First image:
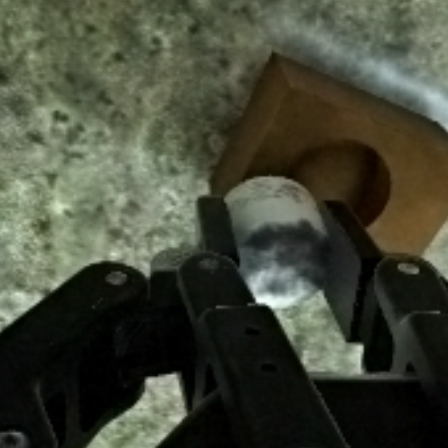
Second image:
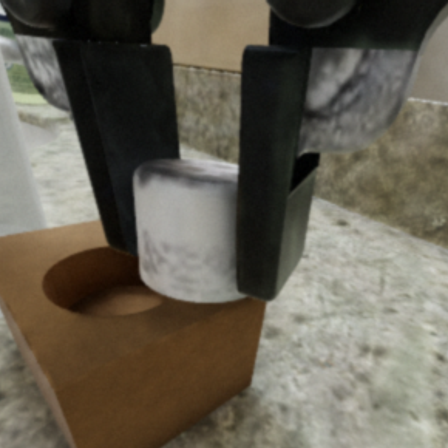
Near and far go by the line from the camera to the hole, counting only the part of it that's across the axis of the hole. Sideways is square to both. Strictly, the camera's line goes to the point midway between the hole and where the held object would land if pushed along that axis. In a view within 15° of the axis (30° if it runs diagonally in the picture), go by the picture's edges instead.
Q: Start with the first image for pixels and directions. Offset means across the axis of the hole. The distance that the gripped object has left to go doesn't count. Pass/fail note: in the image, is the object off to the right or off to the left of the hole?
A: Off to the left
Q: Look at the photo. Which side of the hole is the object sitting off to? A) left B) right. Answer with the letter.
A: A
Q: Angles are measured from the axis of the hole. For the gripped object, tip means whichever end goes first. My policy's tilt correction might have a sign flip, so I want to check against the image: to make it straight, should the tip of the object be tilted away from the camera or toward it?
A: The tip should be tilted away from the camera.
